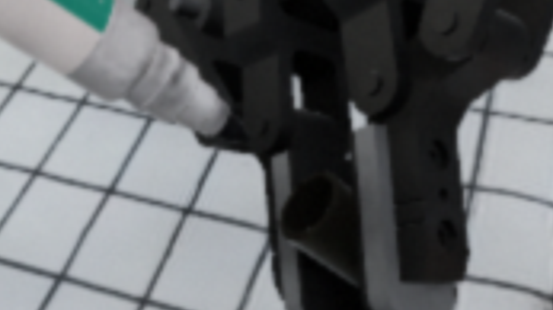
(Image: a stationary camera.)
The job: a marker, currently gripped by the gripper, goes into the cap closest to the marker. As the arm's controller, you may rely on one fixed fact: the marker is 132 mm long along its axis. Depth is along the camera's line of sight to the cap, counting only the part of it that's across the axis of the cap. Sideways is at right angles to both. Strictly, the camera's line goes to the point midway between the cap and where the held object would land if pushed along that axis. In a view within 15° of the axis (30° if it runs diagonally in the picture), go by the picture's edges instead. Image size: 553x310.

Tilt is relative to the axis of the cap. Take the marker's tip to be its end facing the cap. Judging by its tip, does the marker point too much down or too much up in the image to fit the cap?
up
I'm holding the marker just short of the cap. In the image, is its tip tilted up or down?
Up
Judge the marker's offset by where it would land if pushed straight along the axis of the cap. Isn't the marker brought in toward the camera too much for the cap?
No
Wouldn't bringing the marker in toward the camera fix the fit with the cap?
Yes
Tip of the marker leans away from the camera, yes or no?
Yes
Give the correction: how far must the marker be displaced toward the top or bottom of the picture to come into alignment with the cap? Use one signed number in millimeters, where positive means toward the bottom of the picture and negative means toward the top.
+2.8 mm
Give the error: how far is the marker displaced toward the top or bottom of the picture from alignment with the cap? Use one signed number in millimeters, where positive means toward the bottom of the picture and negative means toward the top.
-2.8 mm
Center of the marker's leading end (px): (248, 140)
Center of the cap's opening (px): (307, 204)
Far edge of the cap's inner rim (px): (293, 193)
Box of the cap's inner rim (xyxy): [283, 176, 332, 233]
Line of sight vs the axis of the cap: 56°
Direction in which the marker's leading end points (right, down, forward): [0.71, 0.42, 0.56]
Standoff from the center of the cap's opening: 18.2 mm
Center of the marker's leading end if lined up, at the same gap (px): (243, 155)
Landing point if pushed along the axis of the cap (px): (311, 189)
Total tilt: 6°
